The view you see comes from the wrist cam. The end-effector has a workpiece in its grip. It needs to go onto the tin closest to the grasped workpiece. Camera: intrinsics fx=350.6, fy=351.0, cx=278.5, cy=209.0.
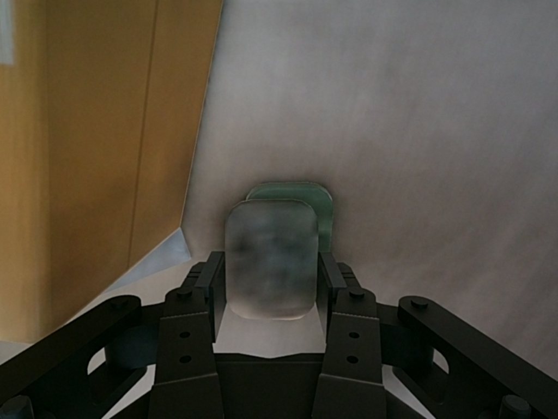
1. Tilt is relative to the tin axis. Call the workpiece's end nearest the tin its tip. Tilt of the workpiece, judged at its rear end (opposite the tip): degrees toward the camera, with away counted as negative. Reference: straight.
17°
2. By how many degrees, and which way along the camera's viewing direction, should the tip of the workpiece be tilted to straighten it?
17° toward the camera
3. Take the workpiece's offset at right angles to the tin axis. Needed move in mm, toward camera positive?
3 mm
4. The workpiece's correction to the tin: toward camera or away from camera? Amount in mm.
Toward camera, 3 mm.
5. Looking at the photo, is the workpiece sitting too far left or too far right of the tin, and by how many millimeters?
Too far left, 7 mm
